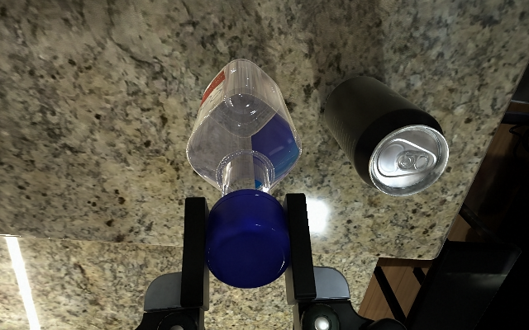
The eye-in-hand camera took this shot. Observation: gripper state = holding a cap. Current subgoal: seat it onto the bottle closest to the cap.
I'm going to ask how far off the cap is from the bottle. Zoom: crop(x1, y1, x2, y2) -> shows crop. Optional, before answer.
crop(160, 70, 370, 280)
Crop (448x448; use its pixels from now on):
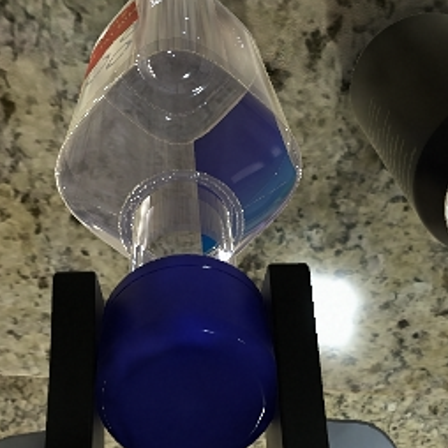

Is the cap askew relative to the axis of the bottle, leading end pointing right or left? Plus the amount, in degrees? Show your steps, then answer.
Leading end at [185, 325]
20 mm back along its center line: [188, 397]
If it were straight, that would be at [188, 400]
The difference has a component of 0.0 px right
At about 6.13 px/mm, that's 0.0 / 6.13 = 0.0 mm
Its back end leans asin(0.0 / 20) = 0° that way
=> 0°

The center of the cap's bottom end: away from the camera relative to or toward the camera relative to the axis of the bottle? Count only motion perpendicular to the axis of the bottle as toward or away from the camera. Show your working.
Leading end at [185, 325], bottle at [183, 270]
Gap along the axis ≈ 33.0 mm
Pushed straight on, it lands at [182, 235]
Its miss has a component of 34.6 px toward the camera
Scale that way ≈ 3.66 px/mm
Offset = 34.6 / 3.66 = 9.5 mm
=> Toward
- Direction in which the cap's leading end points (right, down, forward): [-0.07, -0.43, 0.90]
